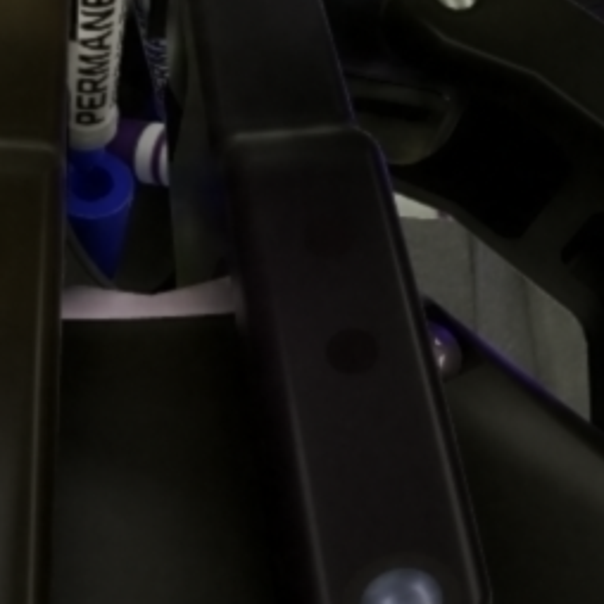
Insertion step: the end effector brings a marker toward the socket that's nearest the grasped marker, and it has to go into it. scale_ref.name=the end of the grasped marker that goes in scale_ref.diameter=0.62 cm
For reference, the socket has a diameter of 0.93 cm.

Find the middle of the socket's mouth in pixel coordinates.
[90, 182]
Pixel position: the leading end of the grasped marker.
[82, 171]
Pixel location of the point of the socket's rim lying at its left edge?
[68, 180]
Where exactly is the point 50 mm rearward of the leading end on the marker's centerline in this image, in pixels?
[89, 53]
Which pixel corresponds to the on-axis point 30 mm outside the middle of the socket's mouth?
[97, 109]
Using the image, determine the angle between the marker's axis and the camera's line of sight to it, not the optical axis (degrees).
25°
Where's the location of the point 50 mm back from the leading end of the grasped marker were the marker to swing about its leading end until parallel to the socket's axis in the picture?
[94, 31]
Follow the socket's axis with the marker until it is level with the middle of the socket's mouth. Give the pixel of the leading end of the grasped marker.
[80, 189]
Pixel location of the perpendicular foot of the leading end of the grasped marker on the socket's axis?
[91, 164]
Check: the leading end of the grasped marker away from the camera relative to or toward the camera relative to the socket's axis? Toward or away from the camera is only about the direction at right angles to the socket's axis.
toward
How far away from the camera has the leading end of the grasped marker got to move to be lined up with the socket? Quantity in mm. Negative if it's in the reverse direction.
2.1
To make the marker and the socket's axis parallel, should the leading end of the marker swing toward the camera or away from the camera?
toward
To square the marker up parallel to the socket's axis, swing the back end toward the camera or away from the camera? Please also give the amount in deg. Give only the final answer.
away, 6°
